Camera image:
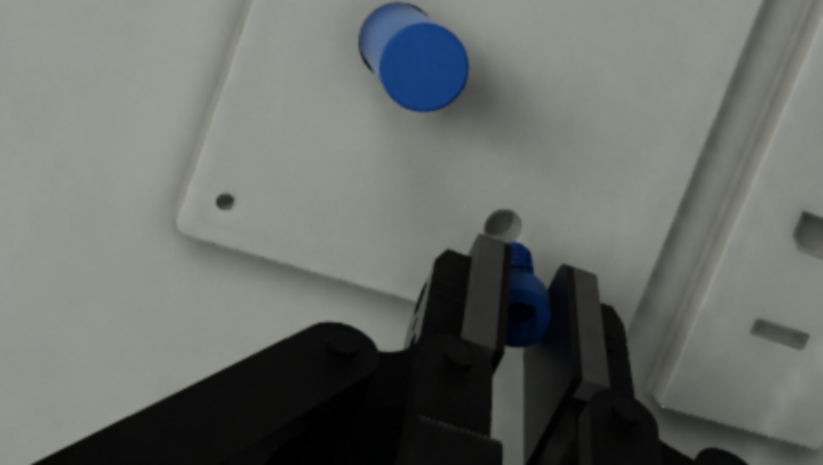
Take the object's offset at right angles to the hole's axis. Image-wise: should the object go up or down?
Up

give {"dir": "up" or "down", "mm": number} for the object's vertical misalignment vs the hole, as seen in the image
{"dir": "down", "mm": 2}

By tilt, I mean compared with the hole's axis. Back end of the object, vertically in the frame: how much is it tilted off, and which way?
5°, down

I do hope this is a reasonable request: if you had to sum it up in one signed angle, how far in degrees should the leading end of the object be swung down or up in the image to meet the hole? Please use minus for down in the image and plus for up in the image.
-5°

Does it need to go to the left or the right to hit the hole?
right

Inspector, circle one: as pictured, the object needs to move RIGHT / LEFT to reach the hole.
Right

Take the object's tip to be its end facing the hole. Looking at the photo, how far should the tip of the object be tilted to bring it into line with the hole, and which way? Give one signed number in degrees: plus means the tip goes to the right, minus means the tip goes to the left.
-10°

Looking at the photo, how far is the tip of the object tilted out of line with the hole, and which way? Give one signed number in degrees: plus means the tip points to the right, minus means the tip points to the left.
10°
